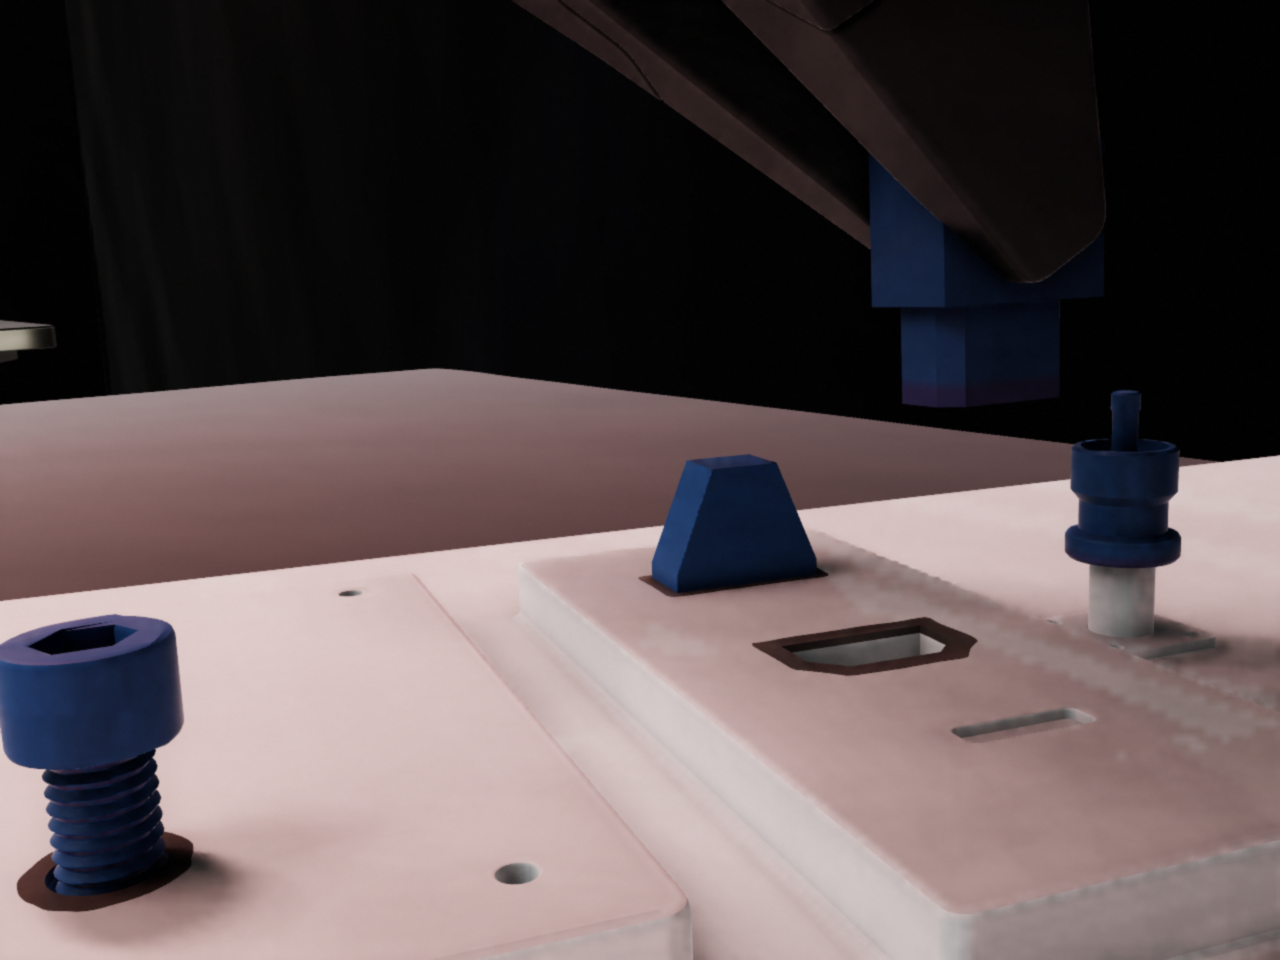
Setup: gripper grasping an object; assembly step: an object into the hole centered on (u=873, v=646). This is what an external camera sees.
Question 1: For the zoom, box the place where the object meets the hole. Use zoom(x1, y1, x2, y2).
zoom(570, 160, 1280, 870)
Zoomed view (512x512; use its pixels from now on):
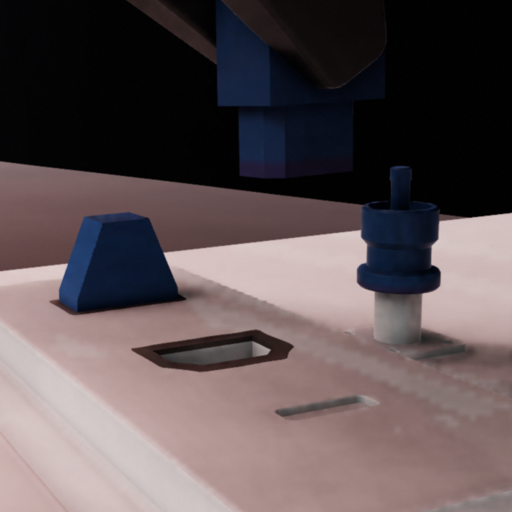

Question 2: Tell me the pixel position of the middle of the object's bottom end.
[301, 172]

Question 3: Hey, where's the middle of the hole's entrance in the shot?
[218, 351]

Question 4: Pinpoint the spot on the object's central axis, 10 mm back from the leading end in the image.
[300, 104]

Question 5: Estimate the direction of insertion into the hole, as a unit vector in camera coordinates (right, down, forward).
[0.04, 0.98, 0.17]

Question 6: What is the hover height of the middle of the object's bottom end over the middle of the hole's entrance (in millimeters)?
28.4 mm

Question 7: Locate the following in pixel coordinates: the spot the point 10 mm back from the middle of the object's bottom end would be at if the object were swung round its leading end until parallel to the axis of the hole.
[301, 104]

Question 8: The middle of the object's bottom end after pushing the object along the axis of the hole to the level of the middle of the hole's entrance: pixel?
[299, 357]

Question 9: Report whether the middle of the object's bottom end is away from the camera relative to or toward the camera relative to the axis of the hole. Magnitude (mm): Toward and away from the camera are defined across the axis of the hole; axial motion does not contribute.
Toward, 2.2 mm

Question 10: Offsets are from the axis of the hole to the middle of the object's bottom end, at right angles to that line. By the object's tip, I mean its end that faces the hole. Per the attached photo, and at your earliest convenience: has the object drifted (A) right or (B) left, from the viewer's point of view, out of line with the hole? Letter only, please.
A

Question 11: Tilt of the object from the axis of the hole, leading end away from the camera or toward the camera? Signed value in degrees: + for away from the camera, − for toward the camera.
-1

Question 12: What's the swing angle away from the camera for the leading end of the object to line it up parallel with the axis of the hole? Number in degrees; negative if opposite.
1
